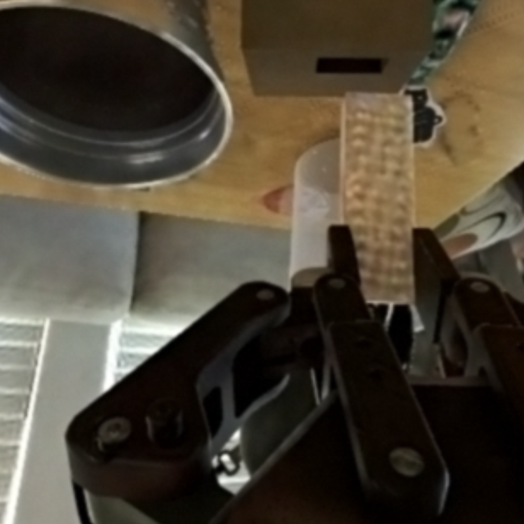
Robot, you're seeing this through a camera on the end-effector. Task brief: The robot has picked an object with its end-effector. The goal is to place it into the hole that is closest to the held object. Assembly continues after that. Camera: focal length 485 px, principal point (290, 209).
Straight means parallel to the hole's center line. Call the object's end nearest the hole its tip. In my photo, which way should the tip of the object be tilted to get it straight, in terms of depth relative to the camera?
Toward the camera
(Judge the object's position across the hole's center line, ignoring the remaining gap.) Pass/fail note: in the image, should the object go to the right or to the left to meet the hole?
To the left
